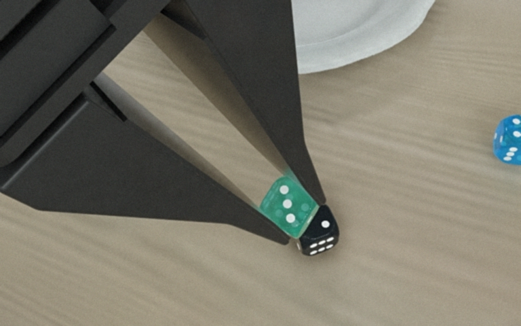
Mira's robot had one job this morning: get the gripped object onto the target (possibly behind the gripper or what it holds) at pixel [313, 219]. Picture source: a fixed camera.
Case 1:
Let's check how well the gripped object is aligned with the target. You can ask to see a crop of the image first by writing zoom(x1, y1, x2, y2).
zoom(220, 150, 370, 300)
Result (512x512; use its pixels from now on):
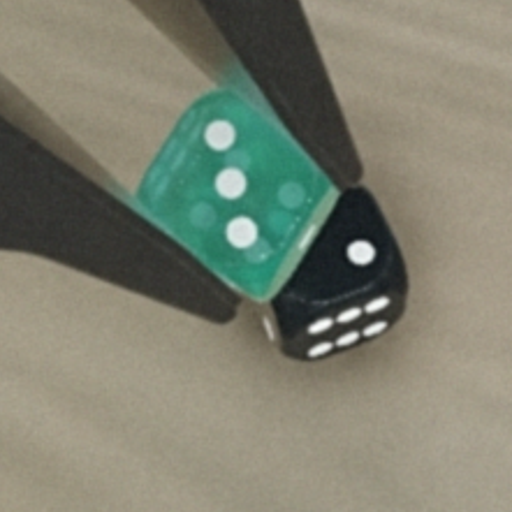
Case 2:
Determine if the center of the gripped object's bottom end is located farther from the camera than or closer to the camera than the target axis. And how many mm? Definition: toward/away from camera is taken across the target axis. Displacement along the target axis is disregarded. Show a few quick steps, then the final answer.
Bottom at (247, 205), target at (321, 237)
Gap along the axis ≈ 11.0 mm
Pushed straight on, it lands at (250, 257)
Its miss has a component of 18.8 px closer to the camera
Scale that way ≈ 9.22 px/mm
Offset = 18.8 / 9.22 = 2.0 mm
Final answer: closer, 2.0 mm
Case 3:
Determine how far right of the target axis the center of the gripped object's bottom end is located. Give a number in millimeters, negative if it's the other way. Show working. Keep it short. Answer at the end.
Bottom at (247, 205), target at (321, 237)
Gap along the axis ≈ 11.0 mm
Pushed straight on, it lands at (250, 257)
Its miss has a component of 70.8 px left
Scale that way ≈ 10.21 px/mm
Offset = 70.8 / 10.21 = 6.9 mm
Final answer: -6.9
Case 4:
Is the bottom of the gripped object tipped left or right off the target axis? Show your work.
Bottom at (247, 205)
10 mm back along its center line: (235, 190)
If it were straight, that would be at (243, 152)
The difference has a component of 8.0 px left
At about 11.57 px/mm, that's 8.0 / 11.57 = 0.7 mm
Its back end leans asin(0.7 / 10) = 4° that way, so its bottom points right
Final answer: right
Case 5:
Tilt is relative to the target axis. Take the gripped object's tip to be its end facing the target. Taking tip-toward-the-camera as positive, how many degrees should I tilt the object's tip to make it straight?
20 degrees
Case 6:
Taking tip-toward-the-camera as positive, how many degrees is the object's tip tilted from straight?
-20 degrees
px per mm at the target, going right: 10.2
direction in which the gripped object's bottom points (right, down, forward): [0.16, 0.23, 0.96]
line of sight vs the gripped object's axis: 9 deg
